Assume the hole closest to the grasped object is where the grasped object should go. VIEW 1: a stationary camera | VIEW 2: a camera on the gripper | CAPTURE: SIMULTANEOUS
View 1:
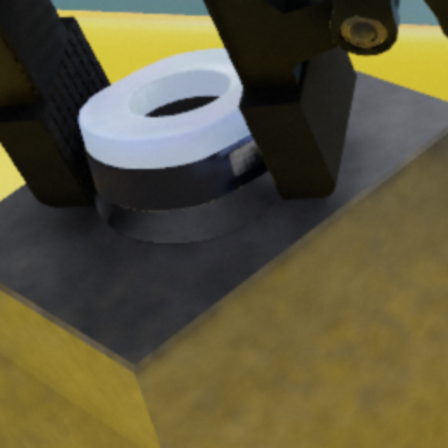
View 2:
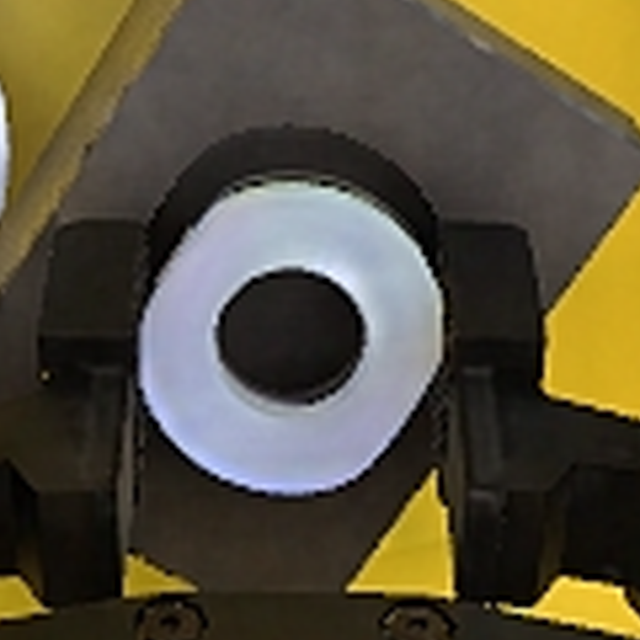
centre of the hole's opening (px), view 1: (204, 171)
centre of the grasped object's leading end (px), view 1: (195, 160)
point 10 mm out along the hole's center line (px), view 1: (186, 110)
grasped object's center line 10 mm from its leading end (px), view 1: (178, 92)
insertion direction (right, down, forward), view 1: [0.28, 0.76, 0.58]
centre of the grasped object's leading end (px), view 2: (289, 319)
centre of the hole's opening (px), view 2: (285, 285)
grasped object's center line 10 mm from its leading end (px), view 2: (291, 344)
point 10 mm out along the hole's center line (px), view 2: (289, 323)
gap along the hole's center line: 0.35 cm
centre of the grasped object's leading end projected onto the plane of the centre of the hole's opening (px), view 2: (288, 306)
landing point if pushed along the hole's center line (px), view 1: (201, 181)
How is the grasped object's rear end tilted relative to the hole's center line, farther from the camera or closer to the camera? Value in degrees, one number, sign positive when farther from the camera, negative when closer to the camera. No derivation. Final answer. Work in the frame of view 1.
+8
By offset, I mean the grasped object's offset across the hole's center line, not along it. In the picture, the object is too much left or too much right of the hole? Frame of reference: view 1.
Too much left
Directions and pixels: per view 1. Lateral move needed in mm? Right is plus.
0.7 mm
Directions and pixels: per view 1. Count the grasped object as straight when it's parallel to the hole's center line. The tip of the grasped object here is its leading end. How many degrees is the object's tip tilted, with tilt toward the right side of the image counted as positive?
-2°
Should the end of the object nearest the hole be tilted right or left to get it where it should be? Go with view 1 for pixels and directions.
right
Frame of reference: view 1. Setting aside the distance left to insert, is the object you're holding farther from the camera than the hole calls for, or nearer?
Nearer
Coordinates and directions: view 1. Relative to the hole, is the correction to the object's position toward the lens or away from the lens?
Away from the lens
